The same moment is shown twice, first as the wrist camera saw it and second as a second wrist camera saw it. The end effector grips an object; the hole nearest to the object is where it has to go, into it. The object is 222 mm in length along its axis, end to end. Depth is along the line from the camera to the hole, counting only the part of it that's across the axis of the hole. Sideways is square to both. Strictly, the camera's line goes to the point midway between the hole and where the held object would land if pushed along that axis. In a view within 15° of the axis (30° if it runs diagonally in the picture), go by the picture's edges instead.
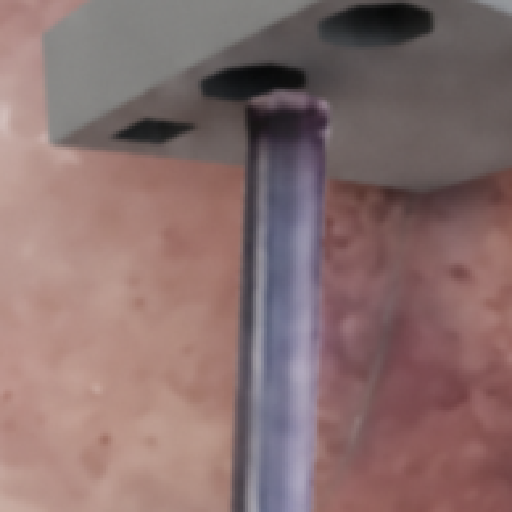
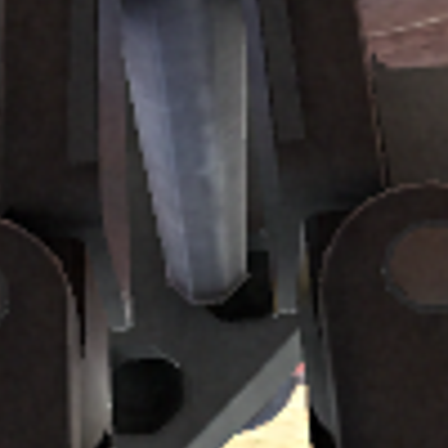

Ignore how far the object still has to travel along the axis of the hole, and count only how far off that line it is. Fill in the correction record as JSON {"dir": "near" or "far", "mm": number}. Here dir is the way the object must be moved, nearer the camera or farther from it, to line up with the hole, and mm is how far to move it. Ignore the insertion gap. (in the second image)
{"dir": "near", "mm": 3.2}
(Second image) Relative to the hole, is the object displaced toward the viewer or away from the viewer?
Away from the viewer
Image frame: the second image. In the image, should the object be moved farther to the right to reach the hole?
Yes
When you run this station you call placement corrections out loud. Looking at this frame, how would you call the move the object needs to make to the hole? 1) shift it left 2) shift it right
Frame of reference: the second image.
2
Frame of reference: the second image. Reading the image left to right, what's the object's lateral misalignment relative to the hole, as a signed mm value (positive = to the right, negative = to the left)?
-4.0 mm
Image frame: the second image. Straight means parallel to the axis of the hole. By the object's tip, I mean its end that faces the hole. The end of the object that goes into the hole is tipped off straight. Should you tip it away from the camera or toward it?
toward
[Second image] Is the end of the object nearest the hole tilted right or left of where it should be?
left
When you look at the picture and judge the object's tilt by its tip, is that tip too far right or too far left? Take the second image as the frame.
The tip is too far left.
